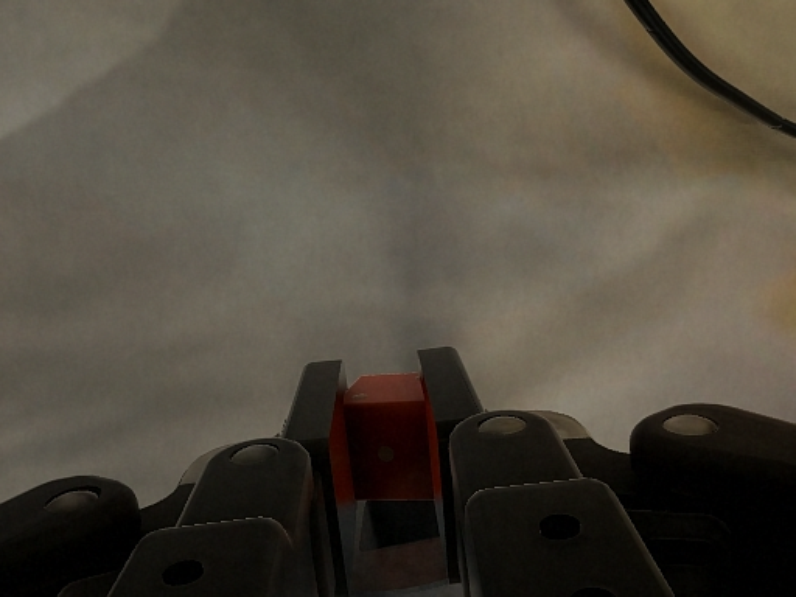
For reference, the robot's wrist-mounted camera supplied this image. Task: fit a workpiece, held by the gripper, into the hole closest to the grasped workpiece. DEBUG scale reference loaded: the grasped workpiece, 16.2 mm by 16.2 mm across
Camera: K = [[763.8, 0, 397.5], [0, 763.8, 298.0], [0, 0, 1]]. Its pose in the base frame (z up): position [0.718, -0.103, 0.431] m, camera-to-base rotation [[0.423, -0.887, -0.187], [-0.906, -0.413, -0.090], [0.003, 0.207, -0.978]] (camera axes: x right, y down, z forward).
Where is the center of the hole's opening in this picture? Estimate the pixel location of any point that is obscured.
(413, 514)
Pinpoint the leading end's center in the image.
(403, 480)
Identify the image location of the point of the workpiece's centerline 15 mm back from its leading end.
(392, 393)
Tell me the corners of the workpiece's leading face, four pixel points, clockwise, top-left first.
(370, 460), (459, 459), (443, 502), (343, 503)
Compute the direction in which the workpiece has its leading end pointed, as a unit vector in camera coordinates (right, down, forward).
[0.12, 0.97, 0.19]
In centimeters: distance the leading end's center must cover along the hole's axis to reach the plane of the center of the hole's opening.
0.64 cm
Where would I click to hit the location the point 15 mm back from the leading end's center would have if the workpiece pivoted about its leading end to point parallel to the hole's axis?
(383, 395)
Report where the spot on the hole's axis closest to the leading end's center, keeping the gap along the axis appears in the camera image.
(405, 479)
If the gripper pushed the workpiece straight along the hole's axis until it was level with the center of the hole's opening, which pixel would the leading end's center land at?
(412, 515)
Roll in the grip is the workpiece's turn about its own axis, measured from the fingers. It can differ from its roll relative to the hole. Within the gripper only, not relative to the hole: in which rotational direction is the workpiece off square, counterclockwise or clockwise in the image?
Clockwise
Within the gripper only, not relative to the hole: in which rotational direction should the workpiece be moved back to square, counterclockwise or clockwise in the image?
Counterclockwise
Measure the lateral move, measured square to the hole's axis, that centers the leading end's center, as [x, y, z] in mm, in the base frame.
[0.1, -0.2, -0.1]
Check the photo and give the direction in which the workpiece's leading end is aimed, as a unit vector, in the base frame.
[-0.85, -0.53, 0.01]
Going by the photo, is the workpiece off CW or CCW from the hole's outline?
It's off 12° CW.
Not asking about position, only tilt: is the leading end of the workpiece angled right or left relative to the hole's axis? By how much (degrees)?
left, 6 degrees
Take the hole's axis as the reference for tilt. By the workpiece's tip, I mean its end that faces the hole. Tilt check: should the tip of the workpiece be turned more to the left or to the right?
right
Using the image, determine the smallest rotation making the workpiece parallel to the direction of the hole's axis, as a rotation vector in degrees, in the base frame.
[1, -1, 6]
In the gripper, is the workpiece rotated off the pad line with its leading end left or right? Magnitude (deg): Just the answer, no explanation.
right, 1 degree
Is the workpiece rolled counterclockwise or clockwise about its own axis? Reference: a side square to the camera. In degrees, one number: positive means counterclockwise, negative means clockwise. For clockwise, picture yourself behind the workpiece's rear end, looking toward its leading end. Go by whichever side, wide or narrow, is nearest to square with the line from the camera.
-16
